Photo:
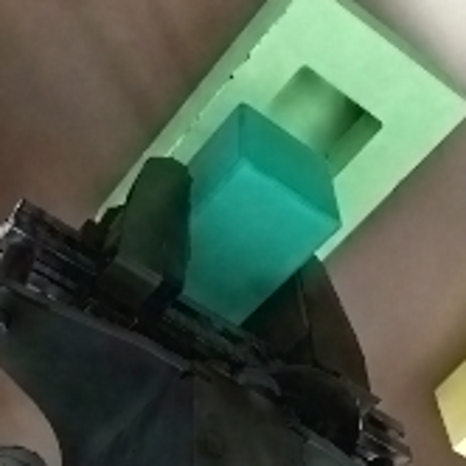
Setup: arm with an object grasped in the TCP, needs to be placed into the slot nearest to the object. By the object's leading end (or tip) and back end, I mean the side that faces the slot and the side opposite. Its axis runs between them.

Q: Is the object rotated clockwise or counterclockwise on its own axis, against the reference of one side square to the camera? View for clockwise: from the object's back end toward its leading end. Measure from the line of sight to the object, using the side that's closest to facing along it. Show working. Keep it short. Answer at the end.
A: Across its leading end, its midline runs from [171, 179] to [257, 235]
Square to the camera, that would run from [161, 205] to [269, 210]
So it's rolled about 35° clockwise
Answer: Clockwise
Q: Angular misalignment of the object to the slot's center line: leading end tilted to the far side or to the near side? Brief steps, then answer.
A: If it were straight, the object would be seen about 30° from end-on
It's seen about 34° from end-on
Its back end leans 34 - 30 = 4° to the far side, so its leading end points to the near side
Answer: Near side
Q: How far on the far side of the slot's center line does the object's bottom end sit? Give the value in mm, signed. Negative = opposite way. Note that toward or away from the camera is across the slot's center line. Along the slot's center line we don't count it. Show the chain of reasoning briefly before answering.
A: Leading end at [214, 208], slot at [275, 171]
Gap along the axis ≈ 22.7 mm
Pushed straight in, it lands at [216, 169]
Its miss has a component of 4.1 px to the near side
Scale that way ≈ 3.02 px/mm
Offset = 4.1 / 3.02 = 1.4 mm
Answer: -1.4
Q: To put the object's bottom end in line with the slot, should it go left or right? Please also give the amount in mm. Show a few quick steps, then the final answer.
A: Leading end at [214, 208], slot at [275, 171]
Gap along the axis ≈ 22.7 mm
Pushed straight in, it lands at [216, 169]
Its miss has a component of 59.1 px left
Scale that way ≈ 3.4 px/mm
Offset = 59.1 / 3.4 = 17.4 mm
Answer: Right, 17.4 mm
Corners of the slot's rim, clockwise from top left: [303, 63], [386, 124], [250, 267], [172, 215]
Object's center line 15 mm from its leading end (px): [213, 241]
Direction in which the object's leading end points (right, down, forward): [0.07, -0.46, 0.88]
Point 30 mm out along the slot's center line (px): [281, 224]
